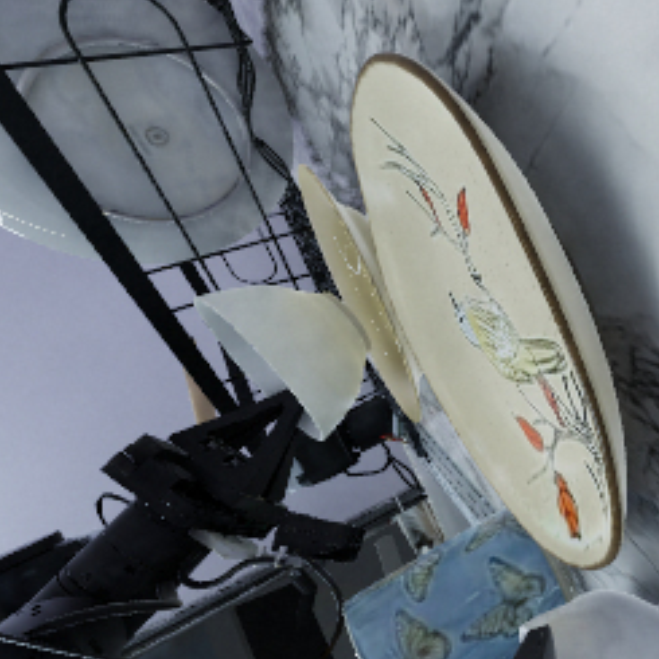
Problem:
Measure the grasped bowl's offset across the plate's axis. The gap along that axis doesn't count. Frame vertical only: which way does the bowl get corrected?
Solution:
Toward the top
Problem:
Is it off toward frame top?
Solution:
No
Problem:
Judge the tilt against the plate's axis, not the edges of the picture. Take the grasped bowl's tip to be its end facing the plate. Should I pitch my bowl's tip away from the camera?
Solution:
No.
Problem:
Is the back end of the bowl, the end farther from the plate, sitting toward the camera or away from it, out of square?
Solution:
Toward the camera
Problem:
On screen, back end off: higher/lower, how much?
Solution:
Lower, 12°
